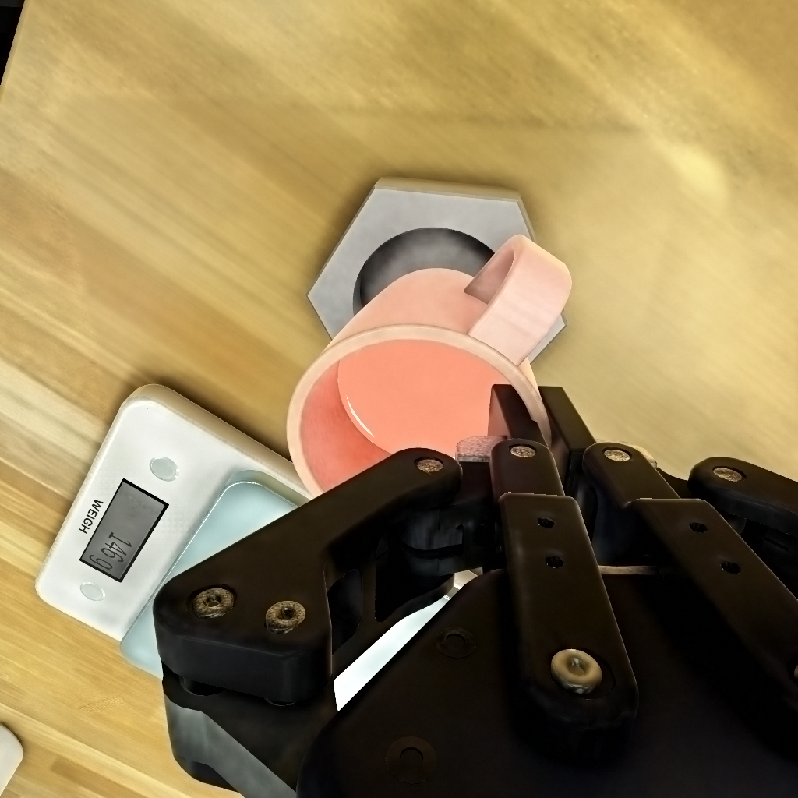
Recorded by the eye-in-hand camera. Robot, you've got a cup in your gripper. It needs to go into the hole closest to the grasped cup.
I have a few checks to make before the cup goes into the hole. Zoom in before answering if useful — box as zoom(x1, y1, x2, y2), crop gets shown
zoom(310, 180, 620, 490)
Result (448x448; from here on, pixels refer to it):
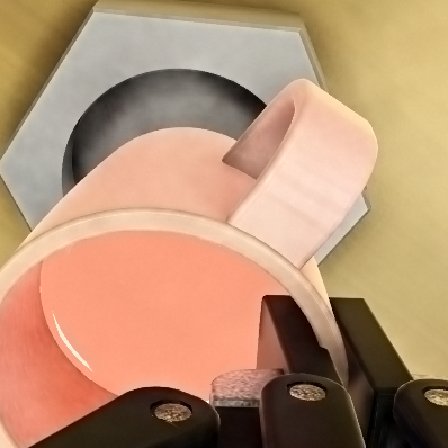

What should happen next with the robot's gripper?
Move the cup 4 mm left and 6 mm towards the camera. Then slide it straight in.

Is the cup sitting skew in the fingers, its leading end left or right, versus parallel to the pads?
Right
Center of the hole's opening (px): (178, 188)
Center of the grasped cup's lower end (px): (185, 225)
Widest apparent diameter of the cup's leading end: 207 px
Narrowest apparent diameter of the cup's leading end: 189 px
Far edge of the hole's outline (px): (155, 290)
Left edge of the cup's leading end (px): (85, 203)
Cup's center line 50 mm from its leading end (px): (162, 338)
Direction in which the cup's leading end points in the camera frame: [0.14, -0.49, 0.86]
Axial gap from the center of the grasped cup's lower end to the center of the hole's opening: 6 mm
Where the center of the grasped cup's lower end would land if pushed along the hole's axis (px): (188, 214)
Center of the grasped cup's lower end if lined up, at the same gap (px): (175, 198)
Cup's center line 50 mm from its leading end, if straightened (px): (161, 339)
